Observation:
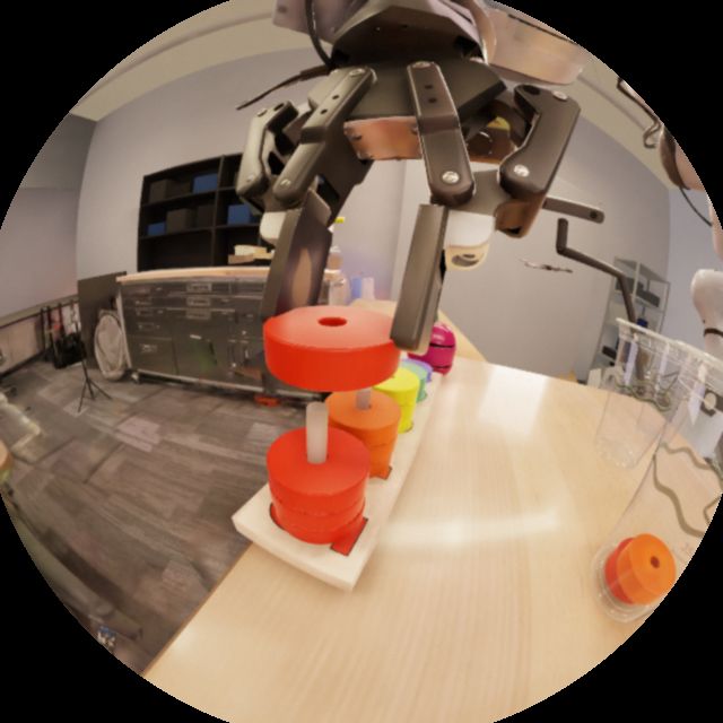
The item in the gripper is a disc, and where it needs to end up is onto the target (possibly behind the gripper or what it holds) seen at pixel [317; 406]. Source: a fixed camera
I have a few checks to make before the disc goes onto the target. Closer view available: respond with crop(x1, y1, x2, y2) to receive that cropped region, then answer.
crop(260, 270, 470, 480)
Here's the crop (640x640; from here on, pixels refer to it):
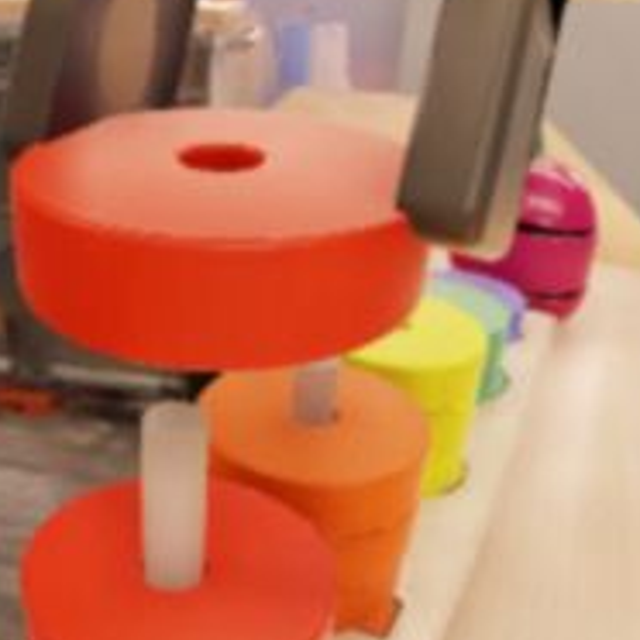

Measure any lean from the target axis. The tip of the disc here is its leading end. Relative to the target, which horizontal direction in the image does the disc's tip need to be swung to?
Left

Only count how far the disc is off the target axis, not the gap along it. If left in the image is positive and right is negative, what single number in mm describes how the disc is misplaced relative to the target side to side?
-3.8 mm

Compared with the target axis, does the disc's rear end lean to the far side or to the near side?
near side

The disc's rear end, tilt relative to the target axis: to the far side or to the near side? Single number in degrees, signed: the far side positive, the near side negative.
-4.2

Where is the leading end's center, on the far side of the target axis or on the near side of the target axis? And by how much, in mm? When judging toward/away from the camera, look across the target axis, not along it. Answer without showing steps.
near side, 1.5 mm

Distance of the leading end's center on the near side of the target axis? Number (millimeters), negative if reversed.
1.5

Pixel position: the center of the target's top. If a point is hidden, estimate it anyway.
(175, 416)

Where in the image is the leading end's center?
(222, 265)

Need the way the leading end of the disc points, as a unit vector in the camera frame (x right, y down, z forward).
[-0.06, 0.90, 0.43]

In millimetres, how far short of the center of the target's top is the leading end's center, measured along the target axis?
17.1 mm

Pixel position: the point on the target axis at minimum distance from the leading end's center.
(181, 257)

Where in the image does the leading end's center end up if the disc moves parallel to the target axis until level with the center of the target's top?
(213, 425)
